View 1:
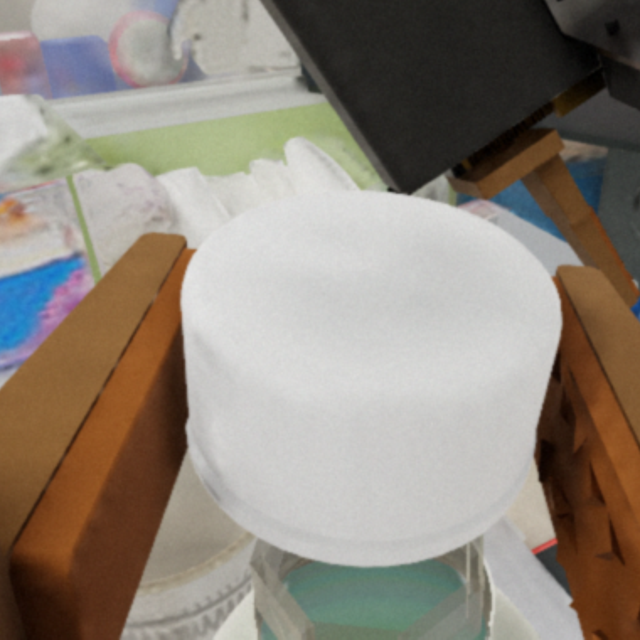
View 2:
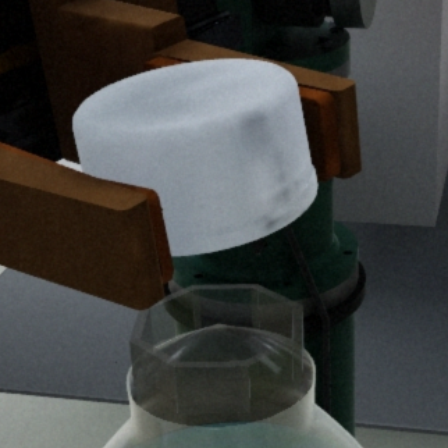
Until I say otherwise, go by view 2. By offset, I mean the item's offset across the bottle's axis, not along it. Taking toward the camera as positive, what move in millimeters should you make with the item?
1.4 mm
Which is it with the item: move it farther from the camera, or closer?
Move it closer to the camera, 1.4 mm.
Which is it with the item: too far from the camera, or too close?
Too far from the camera, 1.4 mm.
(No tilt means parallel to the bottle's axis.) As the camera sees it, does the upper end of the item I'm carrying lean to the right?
No
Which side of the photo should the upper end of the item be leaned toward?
The right.
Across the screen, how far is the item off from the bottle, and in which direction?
0.8 mm to the left
